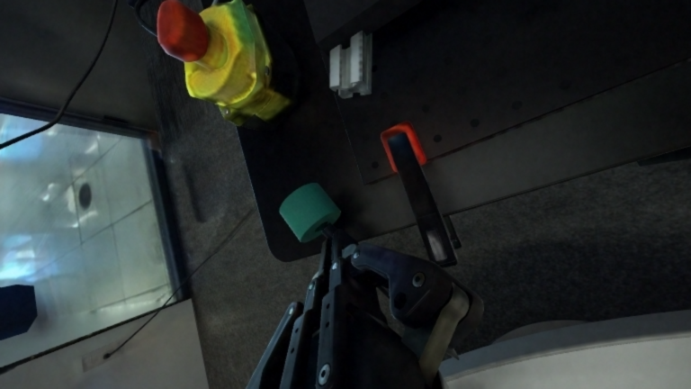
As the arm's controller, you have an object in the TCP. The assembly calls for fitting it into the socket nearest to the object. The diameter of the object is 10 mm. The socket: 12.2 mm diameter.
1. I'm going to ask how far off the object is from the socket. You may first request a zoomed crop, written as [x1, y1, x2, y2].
[280, 160, 380, 260]
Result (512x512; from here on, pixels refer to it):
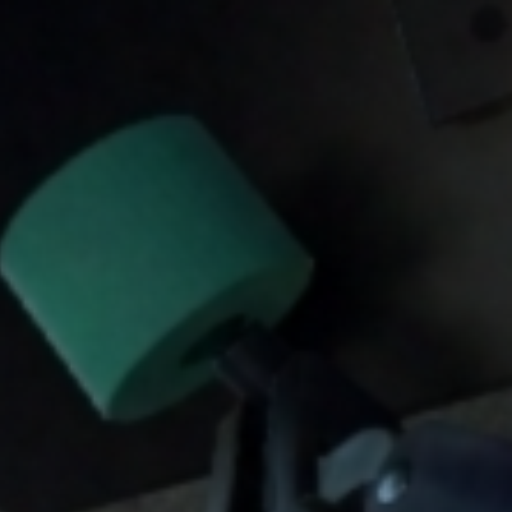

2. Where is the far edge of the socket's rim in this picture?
(219, 348)

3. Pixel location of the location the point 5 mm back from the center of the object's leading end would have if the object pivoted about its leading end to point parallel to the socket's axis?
(253, 366)

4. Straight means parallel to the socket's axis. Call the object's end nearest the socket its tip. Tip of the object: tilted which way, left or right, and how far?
7.5° to the left

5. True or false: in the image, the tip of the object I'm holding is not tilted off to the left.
False

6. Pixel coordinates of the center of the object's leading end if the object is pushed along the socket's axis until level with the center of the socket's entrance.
(226, 331)

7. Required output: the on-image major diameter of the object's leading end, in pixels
68 px

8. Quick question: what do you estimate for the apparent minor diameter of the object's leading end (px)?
2 px

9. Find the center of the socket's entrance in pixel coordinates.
(213, 340)

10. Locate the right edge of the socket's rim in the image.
(246, 315)

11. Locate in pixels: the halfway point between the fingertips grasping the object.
(312, 420)

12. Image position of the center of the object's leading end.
(233, 340)

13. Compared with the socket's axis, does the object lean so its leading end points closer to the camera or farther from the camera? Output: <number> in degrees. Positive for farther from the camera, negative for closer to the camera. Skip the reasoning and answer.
-16.4

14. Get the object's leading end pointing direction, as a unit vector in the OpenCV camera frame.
[-0.71, -0.70, 0.00]

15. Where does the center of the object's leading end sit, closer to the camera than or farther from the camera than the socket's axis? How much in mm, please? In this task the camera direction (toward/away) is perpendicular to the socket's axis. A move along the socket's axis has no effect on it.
Can't tell exactly from this view: probably between 7.0 mm closer and 5.0 mm farther. I'd look again from closer, or from another side.

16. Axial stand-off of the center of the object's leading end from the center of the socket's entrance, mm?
1.9 mm

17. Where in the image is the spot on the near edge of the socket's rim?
(206, 332)
